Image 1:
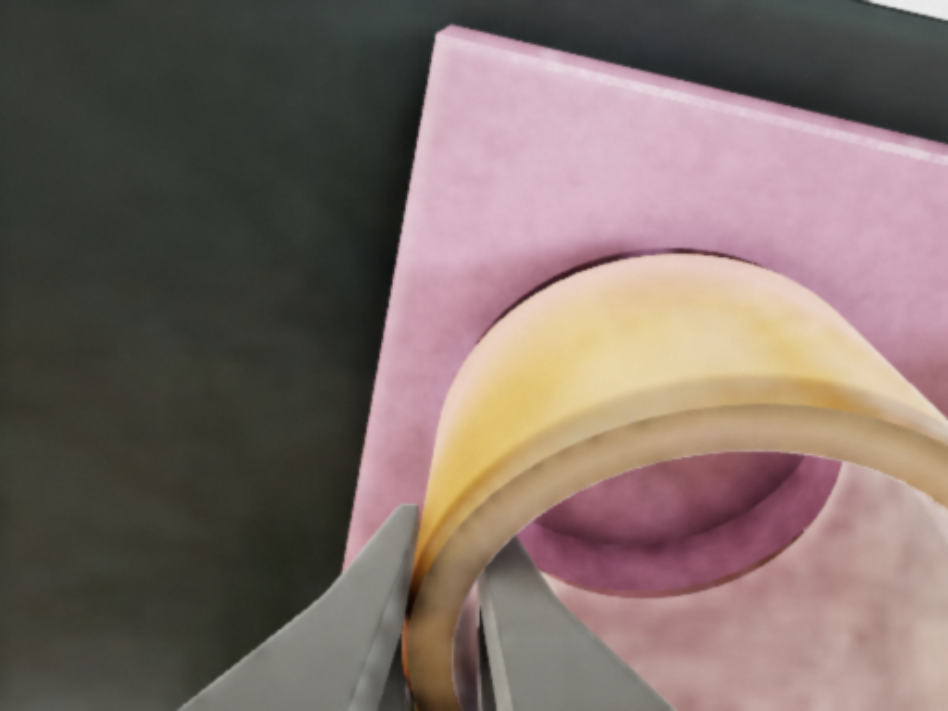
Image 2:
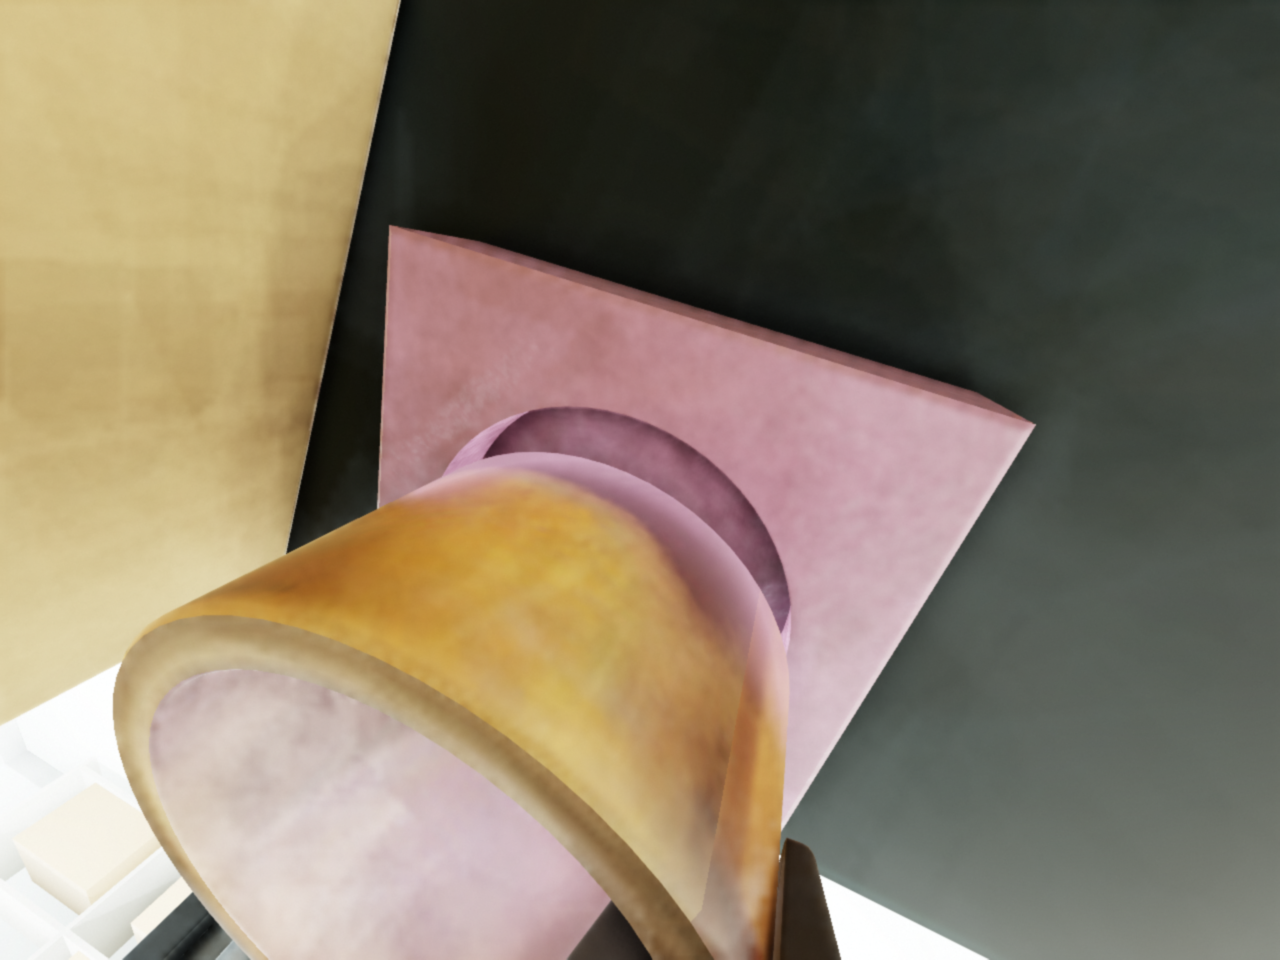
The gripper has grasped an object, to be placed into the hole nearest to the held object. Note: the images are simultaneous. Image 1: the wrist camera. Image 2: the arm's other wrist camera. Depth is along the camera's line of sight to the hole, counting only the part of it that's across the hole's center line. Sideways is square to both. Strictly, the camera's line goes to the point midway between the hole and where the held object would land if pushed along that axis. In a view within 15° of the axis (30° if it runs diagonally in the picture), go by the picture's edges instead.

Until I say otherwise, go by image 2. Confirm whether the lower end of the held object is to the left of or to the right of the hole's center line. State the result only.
Right

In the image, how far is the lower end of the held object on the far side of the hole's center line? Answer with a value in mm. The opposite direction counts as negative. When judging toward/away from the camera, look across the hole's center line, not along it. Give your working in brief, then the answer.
Image 2: leading end at (569, 653), hole at (588, 598)
Image 1: leading end at (654, 462), hole at (649, 441)
Let g be the gap along the axis, d the offset away from image 2's camera, and s the offset to the right in image 2
s ≈ 3.3 mm
In image 2 it looks 10.5 mm out along the axis: 0.65 g + 0.76 d - 0.02 s = 10.5
In image 1 it looks 3.9 mm out along the axis: 0.58 g - 0.55 d - 0.6 s = 3.9
Solving: g = 12.9 mm, d = 2.9 mm
Final answer: 2.9

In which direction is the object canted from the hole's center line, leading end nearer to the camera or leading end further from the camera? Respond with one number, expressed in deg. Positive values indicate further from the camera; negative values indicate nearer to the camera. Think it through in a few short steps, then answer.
If it were straight, the object would be seen about 46° from end-on
It's seen about 47° from end-on
Its back end leans 47 - 46 = 1° further from the camera, so its leading end points nearer to the camera
Final answer: -1

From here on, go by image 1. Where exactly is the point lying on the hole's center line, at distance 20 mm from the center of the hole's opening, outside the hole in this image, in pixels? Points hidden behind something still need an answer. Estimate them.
(666, 503)

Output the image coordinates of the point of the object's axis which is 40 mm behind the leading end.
(703, 627)

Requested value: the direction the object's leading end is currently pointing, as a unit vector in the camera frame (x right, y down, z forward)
[0.05, -0.45, 0.89]

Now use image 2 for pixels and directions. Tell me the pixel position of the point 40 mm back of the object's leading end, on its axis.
(429, 858)

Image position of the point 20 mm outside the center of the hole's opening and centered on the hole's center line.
(544, 657)

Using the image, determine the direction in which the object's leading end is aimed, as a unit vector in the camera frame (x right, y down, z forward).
[0.31, -0.34, 0.89]

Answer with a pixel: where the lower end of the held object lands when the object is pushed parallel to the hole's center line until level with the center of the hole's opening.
(595, 615)

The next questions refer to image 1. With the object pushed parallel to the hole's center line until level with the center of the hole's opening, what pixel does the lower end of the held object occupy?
(643, 425)
